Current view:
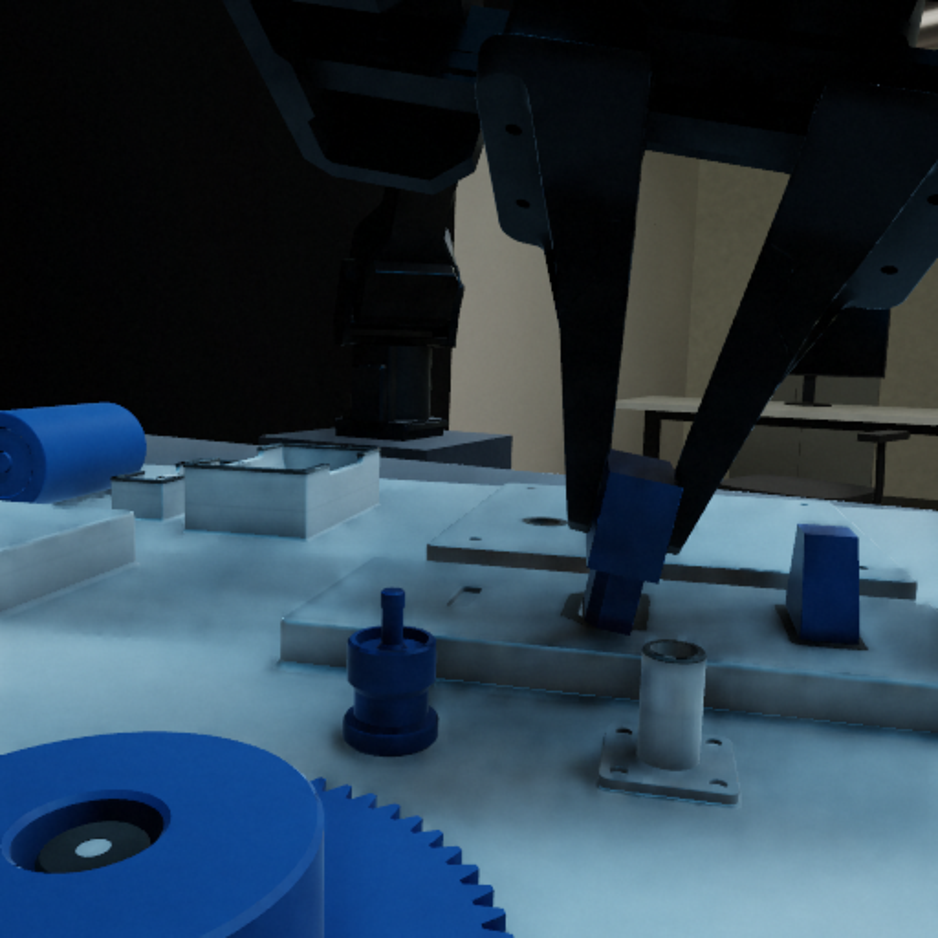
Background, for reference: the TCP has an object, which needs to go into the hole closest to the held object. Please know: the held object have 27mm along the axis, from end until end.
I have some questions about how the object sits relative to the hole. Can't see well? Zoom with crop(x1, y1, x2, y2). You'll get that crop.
crop(400, 430, 690, 720)
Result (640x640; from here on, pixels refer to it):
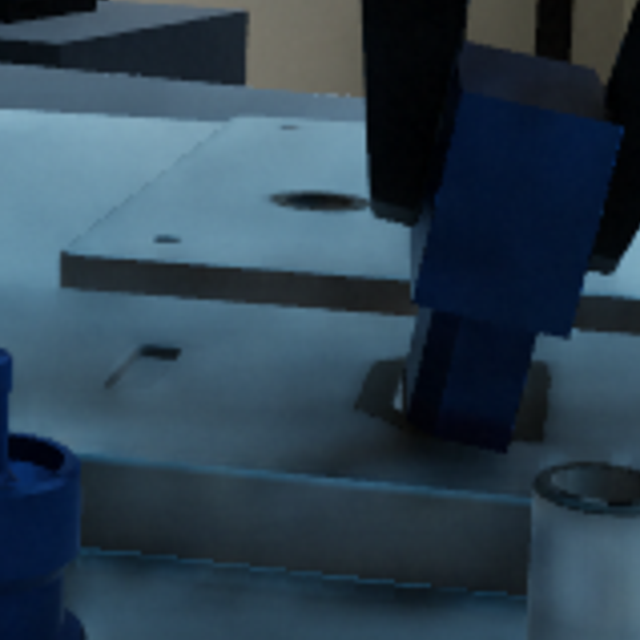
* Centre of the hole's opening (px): (455, 391)
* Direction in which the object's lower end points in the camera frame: [-0.19, 0.96, 0.22]
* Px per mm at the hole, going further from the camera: 3.3
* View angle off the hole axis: 74°
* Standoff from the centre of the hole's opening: 2.0 mm
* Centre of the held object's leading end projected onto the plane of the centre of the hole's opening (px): (452, 427)
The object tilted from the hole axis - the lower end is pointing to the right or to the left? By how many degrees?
10° left
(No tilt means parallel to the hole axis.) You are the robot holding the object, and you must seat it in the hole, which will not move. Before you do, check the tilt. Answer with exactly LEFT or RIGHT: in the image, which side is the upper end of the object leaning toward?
RIGHT
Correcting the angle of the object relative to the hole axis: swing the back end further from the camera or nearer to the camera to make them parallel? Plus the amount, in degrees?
4° further
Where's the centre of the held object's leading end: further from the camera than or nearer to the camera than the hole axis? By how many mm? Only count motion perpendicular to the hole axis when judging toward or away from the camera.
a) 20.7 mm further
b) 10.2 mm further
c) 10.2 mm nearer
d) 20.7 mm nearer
c
